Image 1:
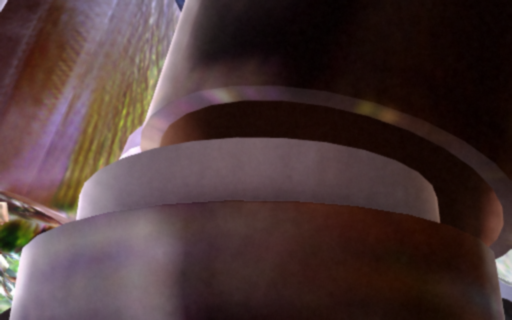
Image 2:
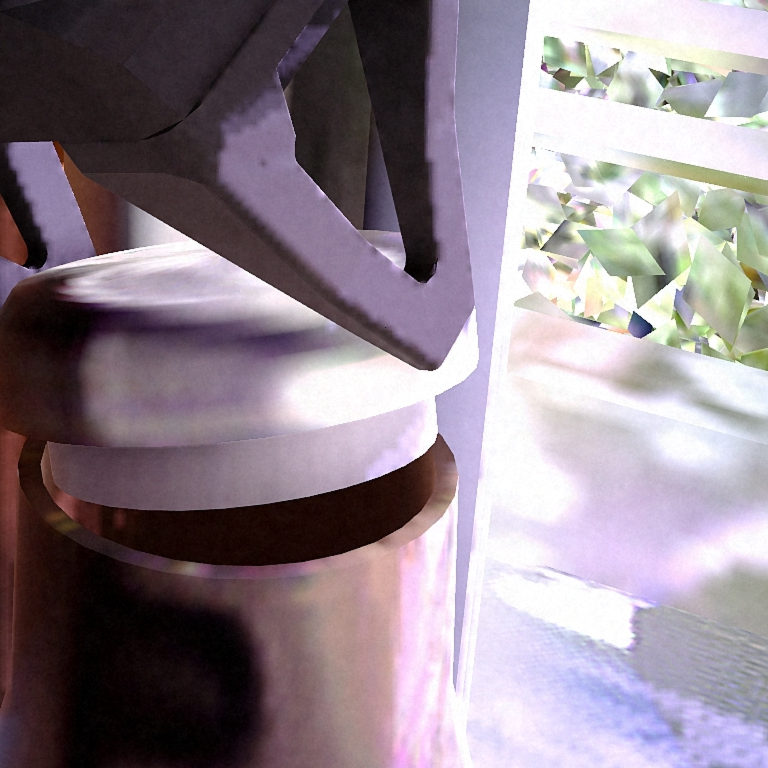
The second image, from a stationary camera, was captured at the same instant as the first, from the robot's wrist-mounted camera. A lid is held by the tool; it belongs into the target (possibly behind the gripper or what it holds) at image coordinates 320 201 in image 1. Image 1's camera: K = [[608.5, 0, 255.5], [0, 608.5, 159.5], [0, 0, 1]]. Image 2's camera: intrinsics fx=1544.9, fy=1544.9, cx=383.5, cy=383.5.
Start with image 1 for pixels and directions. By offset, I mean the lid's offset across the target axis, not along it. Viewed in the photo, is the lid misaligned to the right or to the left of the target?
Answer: Left

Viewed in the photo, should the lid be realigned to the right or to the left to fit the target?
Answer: Right

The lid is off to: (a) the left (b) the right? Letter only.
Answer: a

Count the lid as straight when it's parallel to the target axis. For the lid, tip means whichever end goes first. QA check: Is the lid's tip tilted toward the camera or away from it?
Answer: The tip is tilted 3° toward the camera.

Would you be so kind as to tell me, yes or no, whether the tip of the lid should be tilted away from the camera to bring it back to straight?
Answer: Yes

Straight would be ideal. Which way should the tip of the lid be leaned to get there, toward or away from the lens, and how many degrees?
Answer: Away from the lens, 3°

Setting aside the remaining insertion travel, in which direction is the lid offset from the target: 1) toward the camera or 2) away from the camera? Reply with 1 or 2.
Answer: 1

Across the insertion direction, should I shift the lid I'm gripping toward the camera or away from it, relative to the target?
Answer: I should shift it away from the camera.

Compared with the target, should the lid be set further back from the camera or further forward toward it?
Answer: Further back

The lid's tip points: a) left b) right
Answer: a

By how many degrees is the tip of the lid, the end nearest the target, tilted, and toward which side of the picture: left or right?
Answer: 15° to the left

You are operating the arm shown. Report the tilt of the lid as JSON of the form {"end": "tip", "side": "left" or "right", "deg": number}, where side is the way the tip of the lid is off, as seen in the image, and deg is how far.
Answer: {"end": "tip", "side": "left", "deg": 15}
